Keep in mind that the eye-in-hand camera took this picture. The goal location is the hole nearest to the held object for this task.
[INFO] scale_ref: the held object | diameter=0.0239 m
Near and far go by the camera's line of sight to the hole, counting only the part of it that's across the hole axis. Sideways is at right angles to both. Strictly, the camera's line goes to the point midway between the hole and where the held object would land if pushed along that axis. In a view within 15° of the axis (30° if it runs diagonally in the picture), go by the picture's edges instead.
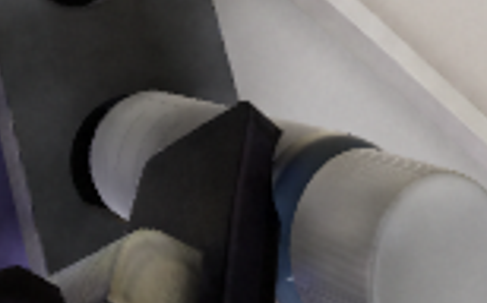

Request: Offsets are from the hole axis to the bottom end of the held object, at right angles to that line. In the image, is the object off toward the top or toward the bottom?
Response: Top
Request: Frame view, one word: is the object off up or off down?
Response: up
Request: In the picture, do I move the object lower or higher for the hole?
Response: Move it lower in the picture.
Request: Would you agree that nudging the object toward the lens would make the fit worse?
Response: Yes
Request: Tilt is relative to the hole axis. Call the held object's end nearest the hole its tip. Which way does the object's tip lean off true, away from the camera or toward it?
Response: Toward
